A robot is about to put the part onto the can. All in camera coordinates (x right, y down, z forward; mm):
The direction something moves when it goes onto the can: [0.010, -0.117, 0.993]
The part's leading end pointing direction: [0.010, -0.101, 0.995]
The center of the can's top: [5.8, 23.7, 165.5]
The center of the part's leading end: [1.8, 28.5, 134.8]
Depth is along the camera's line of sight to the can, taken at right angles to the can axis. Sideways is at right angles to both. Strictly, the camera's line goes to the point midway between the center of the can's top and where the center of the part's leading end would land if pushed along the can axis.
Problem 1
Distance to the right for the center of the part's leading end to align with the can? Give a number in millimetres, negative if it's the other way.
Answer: 3.8
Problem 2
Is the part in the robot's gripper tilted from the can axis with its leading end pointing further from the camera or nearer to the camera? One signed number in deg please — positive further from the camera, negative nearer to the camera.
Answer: 0.9
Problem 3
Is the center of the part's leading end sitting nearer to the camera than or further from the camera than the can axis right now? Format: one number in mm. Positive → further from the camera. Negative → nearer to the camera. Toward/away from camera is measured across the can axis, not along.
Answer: 1.0
